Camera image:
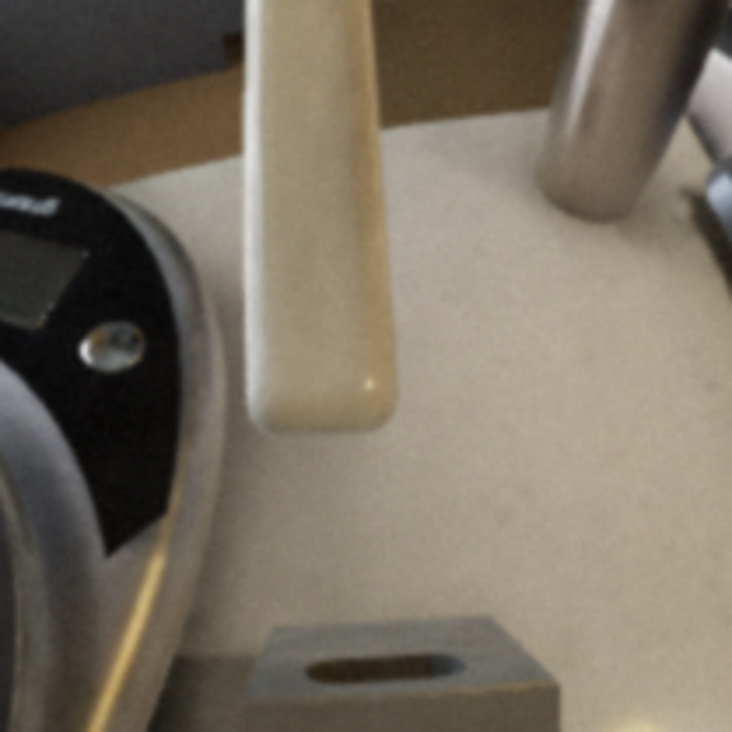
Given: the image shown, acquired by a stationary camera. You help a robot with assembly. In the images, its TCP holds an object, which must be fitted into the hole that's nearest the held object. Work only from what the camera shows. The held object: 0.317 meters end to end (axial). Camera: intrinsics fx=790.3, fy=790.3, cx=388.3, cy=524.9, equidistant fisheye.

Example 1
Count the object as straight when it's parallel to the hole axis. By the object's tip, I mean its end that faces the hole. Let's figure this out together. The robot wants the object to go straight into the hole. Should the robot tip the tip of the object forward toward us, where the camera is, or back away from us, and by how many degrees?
Back away from us, 9 degrees.
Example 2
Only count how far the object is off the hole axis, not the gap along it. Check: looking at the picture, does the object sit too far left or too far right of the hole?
Too far left
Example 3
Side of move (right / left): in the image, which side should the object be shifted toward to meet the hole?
Right
